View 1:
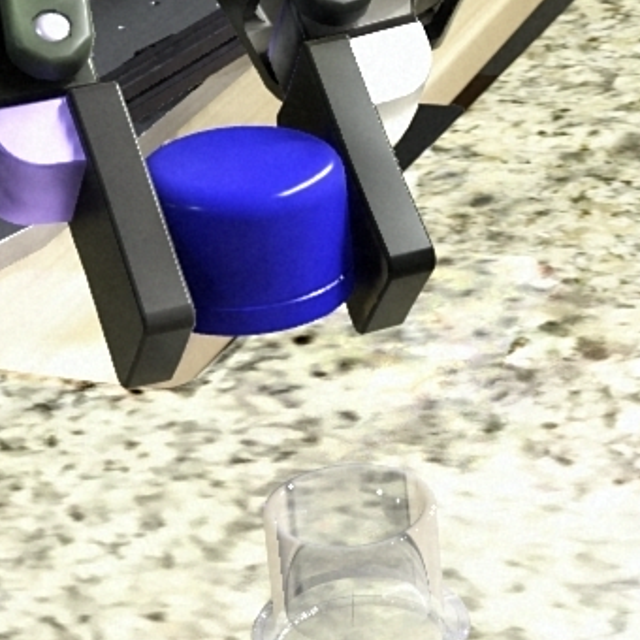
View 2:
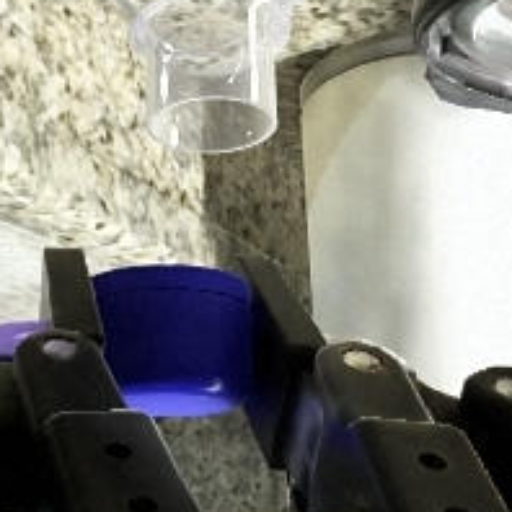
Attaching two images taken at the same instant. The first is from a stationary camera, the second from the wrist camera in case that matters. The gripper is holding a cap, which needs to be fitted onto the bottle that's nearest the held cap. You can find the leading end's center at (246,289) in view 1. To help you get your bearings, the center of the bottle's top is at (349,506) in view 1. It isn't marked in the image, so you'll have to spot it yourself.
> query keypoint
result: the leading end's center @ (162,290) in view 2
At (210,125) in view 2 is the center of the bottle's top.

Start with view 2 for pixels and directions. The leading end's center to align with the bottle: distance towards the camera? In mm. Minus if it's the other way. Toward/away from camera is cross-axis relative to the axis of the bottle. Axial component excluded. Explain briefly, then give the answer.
View 2: leading end at (162,290), bottle at (210,125)
View 1: leading end at (246,289), bottle at (349,506)
Let g be the gap along the axis, d the offset away from view 2's camera, and s the offset to the right in view 2
s ≈ -8.9 mm
In view 2 it looks 28.4 mm out along the axis: 0.89 g + 0.46 d + 0.01 s = 28.4
In view 1 it looks 31.2 mm out along the axis: 0.86 g - 0.43 d + 0.28 s = 31.2
Solving: g = 35.7 mm, d = -7.0 mm
Answer: -7.0
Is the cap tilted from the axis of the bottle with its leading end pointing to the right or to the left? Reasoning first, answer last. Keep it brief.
Leading end at (162,290)
10 mm back along its center line: (164,346)
If it were straight, that would be at (162,346)
The difference has a component of 1.6 px to the right
At about 5.93 px/mm, that's 1.6 / 5.93 = 0.3 mm
Its tail end leans asin(0.3 / 10) = 2° that way, so its leading end points to the left
Answer: left
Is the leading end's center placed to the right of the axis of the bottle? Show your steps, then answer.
Leading end at (162,290), bottle at (210,125)
Gap along the axis ≈ 35.6 mm
Pushed straight on, it lands at (163,109)
Its miss has a component of 47.1 px to the left
Scale that way ≈ 5.27 px/mm
Offset = 47.1 / 5.27 = 8.9 mm
Answer: no
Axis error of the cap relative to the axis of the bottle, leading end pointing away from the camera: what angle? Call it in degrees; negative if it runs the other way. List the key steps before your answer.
Leading end at (162,290)
10 mm back along its center line: (164,346)
If it were straight, that would be at (162,346)
The difference has a component of 0.2 px further from the camera
At about 1.42 px/mm, that's 0.2 / 1.42 = 0.1 mm
Its tail end leans asin(0.1 / 10) = 1° that way, so its leading end points nearer to the camera
Answer: -1
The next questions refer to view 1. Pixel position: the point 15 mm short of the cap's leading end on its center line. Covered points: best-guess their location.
(239,190)
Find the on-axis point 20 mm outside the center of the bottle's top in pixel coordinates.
(337,385)
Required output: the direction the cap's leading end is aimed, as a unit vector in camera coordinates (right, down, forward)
[0.09, 0.89, 0.45]
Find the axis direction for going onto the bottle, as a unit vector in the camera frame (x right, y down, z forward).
[0.12, 0.88, 0.45]
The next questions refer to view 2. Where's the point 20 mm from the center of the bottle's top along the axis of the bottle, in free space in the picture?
(212,221)
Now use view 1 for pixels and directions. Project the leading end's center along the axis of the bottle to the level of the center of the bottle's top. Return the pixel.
(270,509)
